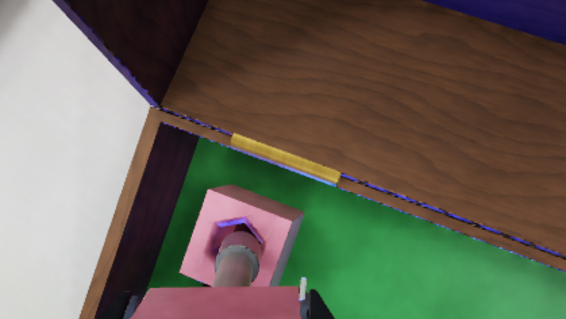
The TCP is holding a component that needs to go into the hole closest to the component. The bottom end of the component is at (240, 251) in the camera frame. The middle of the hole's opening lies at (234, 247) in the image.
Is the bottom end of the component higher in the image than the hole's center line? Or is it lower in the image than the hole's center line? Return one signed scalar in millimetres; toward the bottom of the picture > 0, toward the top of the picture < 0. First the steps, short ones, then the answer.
Leading end at (240, 251), hole at (234, 247)
Gap along the axis ≈ 2.7 mm
Pushed straight in, it lands at (243, 249)
Its miss has a component of 1.5 px toward the bottom of the picture
Scale that way ≈ 3.53 px/mm
Offset = 1.5 / 3.53 = 0.4 mm
Answer: 0.4
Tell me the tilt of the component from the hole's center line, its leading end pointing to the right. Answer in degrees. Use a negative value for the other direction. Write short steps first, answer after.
Leading end at (240, 251)
30 mm back along its center line: (231, 289)
If it were straight, that would be at (207, 273)
The difference has a component of 22.5 px to the right
At about 4.27 px/mm, that's 22.5 / 4.27 = 5.3 mm
Its tail end leans asin(5.3 / 30) = 10° that way, so its leading end points to the left
Answer: -10
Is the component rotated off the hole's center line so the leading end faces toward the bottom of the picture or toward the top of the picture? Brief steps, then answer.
Leading end at (240, 251)
30 mm back along its center line: (231, 289)
If it were straight, that would be at (207, 273)
The difference has a component of 15.7 px toward the bottom of the picture
At about 4.41 px/mm, that's 15.7 / 4.41 = 3.6 mm
Its tail end leans asin(3.6 / 30) = 7° that way, so its leading end points toward the top of the picture
Answer: Up
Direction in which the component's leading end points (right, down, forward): [-0.01, -0.13, 0.99]
